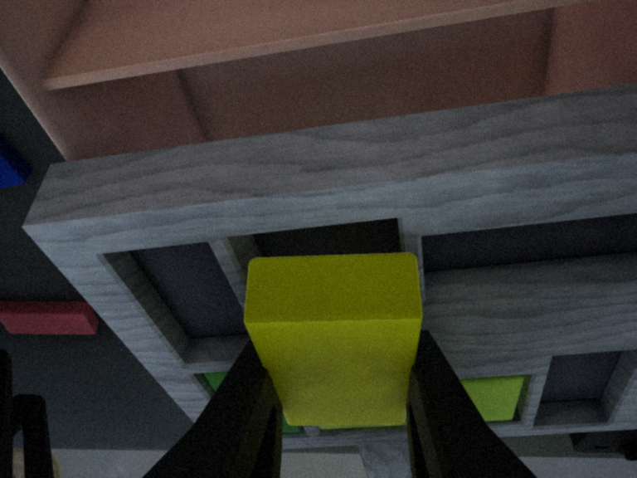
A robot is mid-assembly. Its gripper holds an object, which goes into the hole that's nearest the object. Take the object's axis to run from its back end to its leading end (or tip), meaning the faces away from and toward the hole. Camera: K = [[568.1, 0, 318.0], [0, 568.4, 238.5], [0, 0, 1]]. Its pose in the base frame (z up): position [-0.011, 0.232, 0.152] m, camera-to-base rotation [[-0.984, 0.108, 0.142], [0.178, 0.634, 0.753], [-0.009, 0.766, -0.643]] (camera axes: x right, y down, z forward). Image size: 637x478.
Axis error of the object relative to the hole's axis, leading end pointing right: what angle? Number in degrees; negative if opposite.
+0.2

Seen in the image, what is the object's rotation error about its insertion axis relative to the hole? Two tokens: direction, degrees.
clockwise 5.8

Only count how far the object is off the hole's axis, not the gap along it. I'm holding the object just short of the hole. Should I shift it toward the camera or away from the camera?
I should shift it away from the camera.

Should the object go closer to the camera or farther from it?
Farther

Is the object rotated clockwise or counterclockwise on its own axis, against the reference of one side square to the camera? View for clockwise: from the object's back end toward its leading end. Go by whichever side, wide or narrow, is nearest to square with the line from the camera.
counterclockwise

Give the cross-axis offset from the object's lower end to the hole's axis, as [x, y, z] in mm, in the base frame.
[1.2, 2.9, 0.0]

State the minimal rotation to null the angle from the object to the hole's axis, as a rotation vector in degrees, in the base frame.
[6, -1, 0]

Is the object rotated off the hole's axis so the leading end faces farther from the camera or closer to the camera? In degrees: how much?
6.3° closer

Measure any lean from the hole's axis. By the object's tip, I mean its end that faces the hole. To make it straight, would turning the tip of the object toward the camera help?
No

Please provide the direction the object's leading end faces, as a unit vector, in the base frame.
[-0.02, -0.11, -0.99]

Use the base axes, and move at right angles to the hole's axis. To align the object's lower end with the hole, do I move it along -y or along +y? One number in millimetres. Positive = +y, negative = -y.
+3

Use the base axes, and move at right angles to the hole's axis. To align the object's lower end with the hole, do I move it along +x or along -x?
+x

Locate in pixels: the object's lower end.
[339, 325]

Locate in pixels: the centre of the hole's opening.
[336, 319]

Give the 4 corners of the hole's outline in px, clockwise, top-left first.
[222, 238], [400, 218], [417, 377], [293, 386]

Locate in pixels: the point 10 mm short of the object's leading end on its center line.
[340, 370]

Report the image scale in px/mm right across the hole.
4.5

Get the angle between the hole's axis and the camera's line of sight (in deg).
58.1

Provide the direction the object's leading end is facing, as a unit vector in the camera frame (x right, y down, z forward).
[0.01, -0.83, 0.55]

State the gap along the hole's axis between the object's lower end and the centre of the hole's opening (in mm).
3

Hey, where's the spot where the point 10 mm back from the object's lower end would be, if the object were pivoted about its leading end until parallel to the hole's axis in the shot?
[340, 368]

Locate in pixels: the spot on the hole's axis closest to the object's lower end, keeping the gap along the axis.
[336, 332]

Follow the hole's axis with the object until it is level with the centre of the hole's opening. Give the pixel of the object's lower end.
[339, 312]
